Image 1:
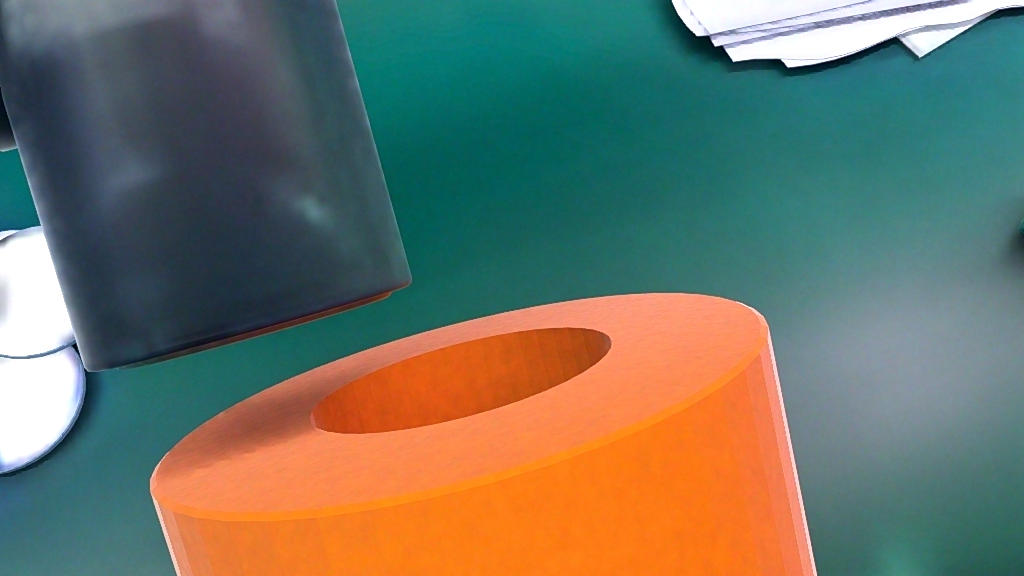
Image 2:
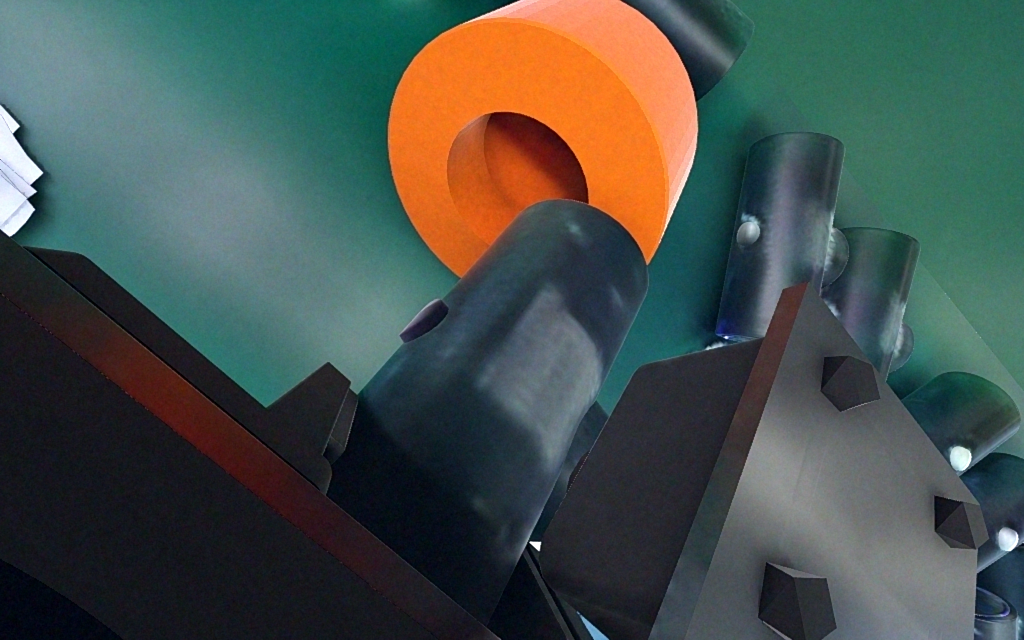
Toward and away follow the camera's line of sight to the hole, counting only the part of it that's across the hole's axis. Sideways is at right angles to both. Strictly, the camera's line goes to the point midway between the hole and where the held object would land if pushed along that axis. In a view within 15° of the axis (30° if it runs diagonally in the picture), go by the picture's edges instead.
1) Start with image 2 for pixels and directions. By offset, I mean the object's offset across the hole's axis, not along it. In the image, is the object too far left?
No
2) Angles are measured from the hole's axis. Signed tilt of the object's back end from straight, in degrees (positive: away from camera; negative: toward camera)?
+5.0°
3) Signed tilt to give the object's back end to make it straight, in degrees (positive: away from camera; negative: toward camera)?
-5.0°
